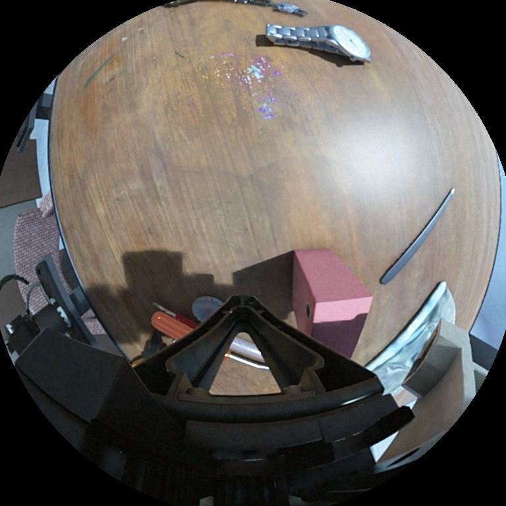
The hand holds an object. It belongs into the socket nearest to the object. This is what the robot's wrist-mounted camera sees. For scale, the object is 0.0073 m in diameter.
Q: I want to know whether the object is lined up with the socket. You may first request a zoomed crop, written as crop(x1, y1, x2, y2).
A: crop(180, 220, 320, 360)
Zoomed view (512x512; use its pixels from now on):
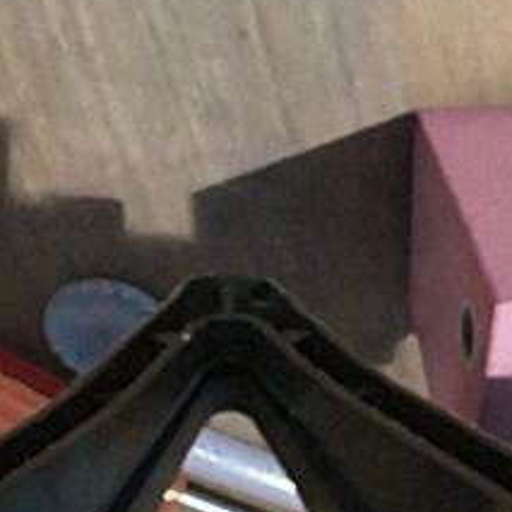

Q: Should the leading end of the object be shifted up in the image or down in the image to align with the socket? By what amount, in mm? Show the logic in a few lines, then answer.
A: Leading end at x=276, y=324, socket at x=467, y=334
Gap along the axis ≈ 28.2 mm
Pushed straight in, it lands at x=466, y=315
Its miss has a component of 18.9 px up in the image
Scale that way ≈ 6.71 px/mm
Offset = 18.9 / 6.71 = 2.8 mm
So: 2.8 mm down

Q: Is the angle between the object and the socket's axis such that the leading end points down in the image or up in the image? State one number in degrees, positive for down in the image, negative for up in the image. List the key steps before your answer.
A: Leading end at x=276, y=324
20 mm back along its center line: x=145, y=311
If it were straight, that would be at x=144, y=323
The difference has a component of 11.5 px up in the image
At about 6.53 px/mm, that's 11.5 / 6.53 = 1.8 mm
Its rear end leans asin(1.8 / 20) = 5° that way, so its leading end points down in the image
So: 5

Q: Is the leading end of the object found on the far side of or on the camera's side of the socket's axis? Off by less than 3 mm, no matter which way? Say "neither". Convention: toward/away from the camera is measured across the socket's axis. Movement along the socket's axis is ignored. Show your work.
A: Leading end at x=276, y=324, socket at x=467, y=334
Gap along the axis ≈ 28.2 mm
Pushed straight in, it lands at x=466, y=315
Its miss has a component of 0.8 px away from the camera
Scale that way ≈ 1.37 px/mm
Offset = 0.8 / 1.37 = 0.6 mm
So: neither

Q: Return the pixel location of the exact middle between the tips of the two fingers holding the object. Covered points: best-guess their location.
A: x=228, y=311

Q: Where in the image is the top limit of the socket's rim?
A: x=466, y=305

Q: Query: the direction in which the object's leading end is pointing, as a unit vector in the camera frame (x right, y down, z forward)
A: [0.99, 0.05, -0.10]

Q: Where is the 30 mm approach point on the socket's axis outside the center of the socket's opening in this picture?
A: x=263, y=343

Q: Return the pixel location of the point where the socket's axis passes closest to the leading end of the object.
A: x=276, y=343
